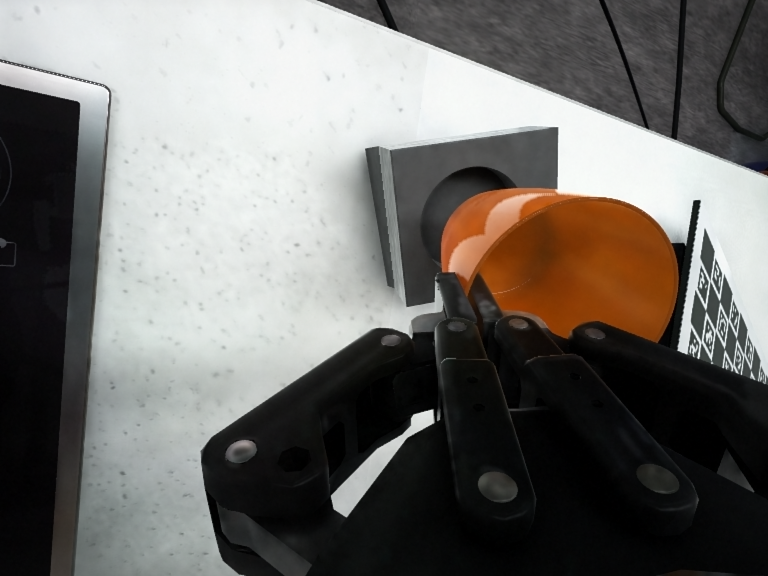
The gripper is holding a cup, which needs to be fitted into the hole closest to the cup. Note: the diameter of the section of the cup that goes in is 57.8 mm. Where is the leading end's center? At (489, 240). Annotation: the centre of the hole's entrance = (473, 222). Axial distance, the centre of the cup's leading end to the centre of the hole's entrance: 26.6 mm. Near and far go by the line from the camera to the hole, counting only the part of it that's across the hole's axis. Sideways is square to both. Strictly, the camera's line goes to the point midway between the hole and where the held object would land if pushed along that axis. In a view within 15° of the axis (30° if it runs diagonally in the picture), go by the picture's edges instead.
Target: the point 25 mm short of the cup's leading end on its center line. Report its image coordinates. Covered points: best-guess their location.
(509, 257)
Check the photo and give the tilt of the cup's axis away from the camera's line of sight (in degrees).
27
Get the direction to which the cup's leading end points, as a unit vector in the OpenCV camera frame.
[-0.15, -0.39, 0.91]
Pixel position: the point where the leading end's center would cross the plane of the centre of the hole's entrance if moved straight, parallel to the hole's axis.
(470, 228)
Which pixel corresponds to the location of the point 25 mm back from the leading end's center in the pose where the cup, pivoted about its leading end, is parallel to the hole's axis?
(511, 254)
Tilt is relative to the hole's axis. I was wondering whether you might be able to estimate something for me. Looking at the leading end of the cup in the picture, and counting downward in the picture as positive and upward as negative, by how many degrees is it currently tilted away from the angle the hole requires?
-4°
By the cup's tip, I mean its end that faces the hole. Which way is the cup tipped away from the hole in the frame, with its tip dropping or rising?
rising
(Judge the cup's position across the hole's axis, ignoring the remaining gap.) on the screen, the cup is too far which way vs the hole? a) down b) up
a
